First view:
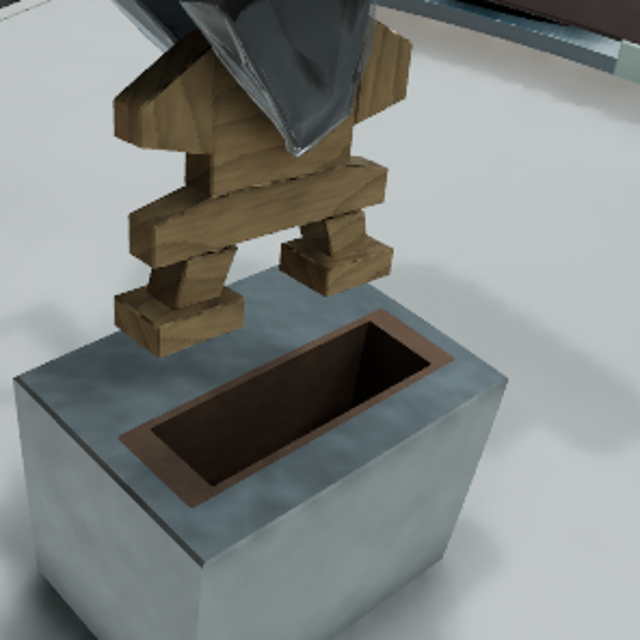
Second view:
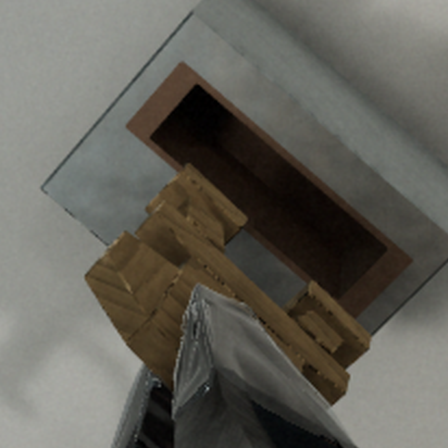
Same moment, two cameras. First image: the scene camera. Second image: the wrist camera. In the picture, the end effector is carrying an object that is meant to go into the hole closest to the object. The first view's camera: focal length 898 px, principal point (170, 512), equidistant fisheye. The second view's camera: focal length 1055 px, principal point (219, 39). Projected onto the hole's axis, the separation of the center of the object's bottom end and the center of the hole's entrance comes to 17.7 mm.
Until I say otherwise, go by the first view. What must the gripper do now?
Swing the object's rear end 6° toward the viewer, pivoting on its leading end. Shift the object 8.0 mm to the right. Then slide it straight in.
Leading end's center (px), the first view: (261, 297)
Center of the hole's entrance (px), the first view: (300, 393)
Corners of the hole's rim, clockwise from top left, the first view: (149, 429), (369, 320), (432, 364), (212, 487)
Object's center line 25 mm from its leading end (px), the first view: (273, 140)
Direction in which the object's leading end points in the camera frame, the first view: [-0.01, 0.74, 0.67]
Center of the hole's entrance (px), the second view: (268, 192)
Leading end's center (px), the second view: (260, 267)
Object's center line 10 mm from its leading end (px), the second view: (249, 291)
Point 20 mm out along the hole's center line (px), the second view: (257, 230)
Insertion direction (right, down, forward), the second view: [0.14, -0.19, 0.97]
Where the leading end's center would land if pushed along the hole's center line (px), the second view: (270, 231)
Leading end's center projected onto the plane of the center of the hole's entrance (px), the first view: (251, 387)
